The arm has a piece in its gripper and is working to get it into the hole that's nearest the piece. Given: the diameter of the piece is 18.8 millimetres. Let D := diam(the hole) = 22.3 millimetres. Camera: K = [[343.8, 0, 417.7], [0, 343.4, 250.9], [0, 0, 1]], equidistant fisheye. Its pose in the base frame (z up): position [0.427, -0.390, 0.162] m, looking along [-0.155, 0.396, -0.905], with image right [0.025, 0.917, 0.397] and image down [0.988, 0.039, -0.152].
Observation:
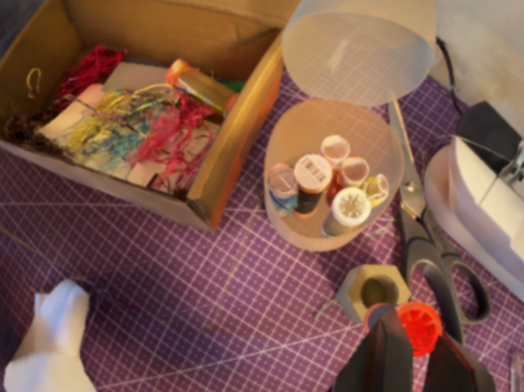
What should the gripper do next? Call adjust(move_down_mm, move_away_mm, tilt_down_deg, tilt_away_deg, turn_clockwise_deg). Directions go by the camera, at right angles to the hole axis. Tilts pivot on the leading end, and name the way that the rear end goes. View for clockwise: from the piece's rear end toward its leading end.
adjust(-14.6, 5.6, 0, 6, 0)

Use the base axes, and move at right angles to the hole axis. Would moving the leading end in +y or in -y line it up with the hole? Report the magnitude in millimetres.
+y, 5.8 mm

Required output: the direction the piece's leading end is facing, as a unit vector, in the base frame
[0.00, 0.10, -0.99]

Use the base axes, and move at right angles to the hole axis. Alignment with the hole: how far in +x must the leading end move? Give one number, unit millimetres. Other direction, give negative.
-14.5

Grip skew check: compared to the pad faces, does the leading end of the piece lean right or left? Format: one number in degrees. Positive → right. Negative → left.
3

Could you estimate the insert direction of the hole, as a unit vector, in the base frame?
[0.00, 0.00, -1.00]

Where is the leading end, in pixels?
[382, 322]

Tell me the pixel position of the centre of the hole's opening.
[380, 294]

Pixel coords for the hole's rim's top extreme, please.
[380, 274]

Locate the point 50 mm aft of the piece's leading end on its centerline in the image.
[411, 328]

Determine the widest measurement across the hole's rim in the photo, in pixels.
40 px

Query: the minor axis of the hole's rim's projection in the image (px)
38 px

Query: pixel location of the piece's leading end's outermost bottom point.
[382, 341]

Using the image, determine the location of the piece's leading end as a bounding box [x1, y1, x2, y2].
[363, 302, 401, 341]

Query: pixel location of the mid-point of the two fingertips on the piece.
[414, 323]

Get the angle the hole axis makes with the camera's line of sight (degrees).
17°

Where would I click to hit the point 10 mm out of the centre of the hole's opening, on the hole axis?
[385, 293]

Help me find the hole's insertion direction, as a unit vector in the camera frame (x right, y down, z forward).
[-0.40, 0.15, 0.90]

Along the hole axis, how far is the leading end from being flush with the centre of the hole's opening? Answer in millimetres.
21.8 mm

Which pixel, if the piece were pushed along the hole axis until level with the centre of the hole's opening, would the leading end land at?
[370, 320]
